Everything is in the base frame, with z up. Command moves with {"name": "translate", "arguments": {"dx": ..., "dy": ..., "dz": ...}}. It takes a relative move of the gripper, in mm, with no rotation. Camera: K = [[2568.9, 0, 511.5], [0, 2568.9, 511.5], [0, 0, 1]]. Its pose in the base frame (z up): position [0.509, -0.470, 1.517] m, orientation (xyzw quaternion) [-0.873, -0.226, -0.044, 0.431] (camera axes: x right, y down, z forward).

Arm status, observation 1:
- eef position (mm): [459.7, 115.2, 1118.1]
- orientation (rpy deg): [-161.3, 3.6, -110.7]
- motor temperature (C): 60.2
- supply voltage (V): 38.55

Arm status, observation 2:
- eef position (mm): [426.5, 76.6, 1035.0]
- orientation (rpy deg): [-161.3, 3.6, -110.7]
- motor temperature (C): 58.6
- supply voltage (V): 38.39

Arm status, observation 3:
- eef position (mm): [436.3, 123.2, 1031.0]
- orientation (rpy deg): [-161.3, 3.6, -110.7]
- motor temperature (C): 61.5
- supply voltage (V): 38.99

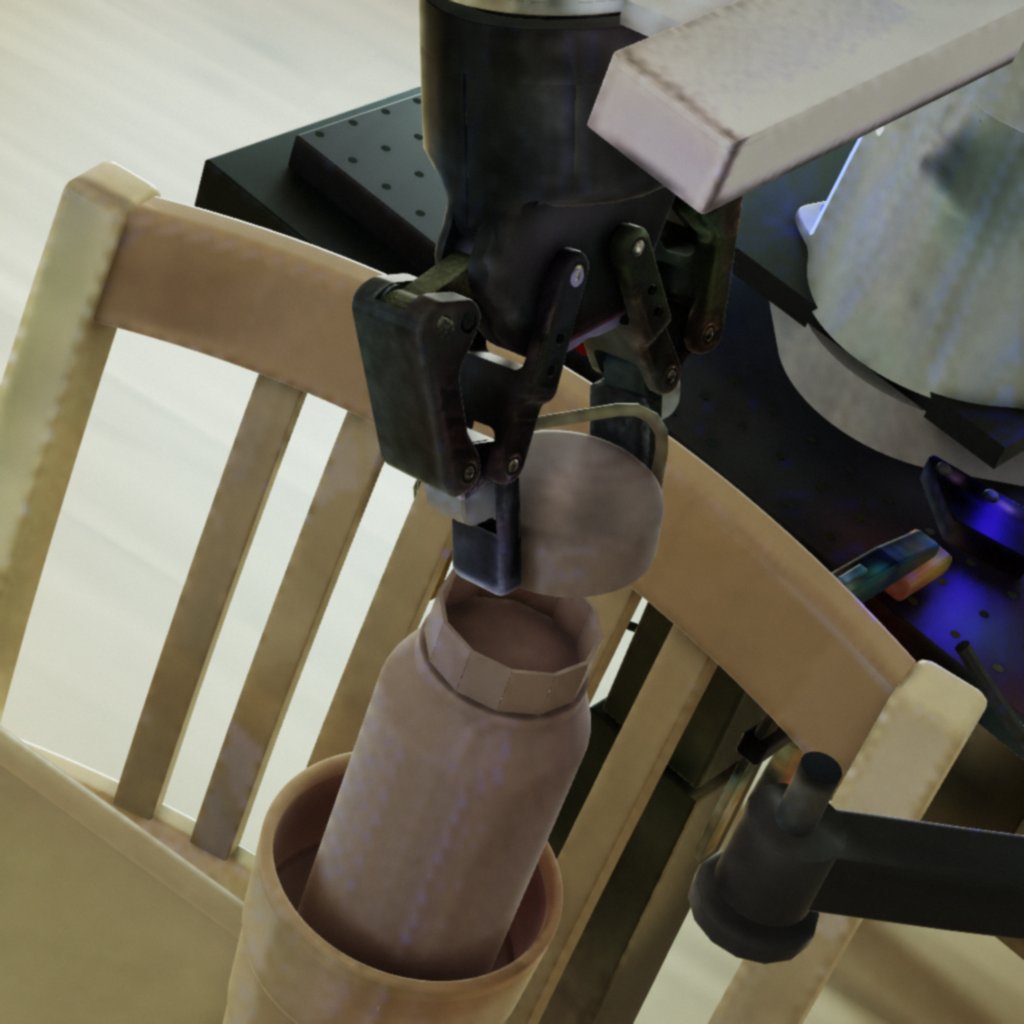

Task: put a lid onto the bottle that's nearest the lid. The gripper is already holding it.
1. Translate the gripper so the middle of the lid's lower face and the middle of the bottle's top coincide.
{"name": "translate", "arguments": {"dx": -2.2, "dy": 3.0, "dz": -36.9}}
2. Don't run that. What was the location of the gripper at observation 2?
[426.5, 76.6, 1035.0]
